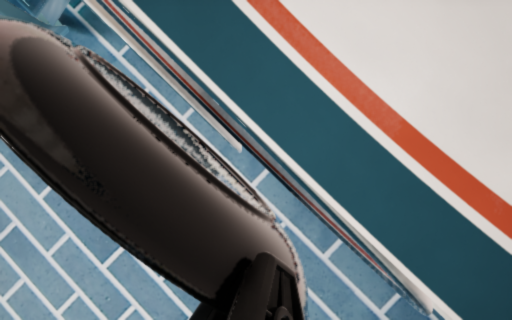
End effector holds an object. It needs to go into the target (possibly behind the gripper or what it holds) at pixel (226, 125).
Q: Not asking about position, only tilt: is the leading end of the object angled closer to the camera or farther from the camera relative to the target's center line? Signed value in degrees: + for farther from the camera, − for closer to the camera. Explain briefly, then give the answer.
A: Leading end at (183,132)
20 mm back along its center line: (145,174)
If it were straight, that would be at (143,173)
The difference has a component of 0.2 px farther from the camera
At about 0.48 px/mm, that's 0.2 / 0.48 = 0.4 mm
Its rear end leans asin(0.4 / 20) = 1° that way, so its leading end points closer to the camera
=> -1
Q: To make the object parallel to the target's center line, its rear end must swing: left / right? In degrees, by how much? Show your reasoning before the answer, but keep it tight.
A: Leading end at (183,132)
20 mm back along its center line: (145,174)
If it were straight, that would be at (143,173)
The difference has a component of 2.5 px right
At about 2.84 px/mm, that's 2.5 / 2.84 = 0.9 mm
Its rear end leans asin(0.9 / 20) = 3° that way, so its leading end points left
=> Left, 3°
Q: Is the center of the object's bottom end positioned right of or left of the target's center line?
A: Left
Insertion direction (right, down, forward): [0.70, -0.72, 0.01]
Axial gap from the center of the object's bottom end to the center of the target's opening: 12.8 mm
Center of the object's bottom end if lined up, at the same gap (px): (201,150)
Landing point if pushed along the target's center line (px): (208,107)
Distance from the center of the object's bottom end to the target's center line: 9.2 mm
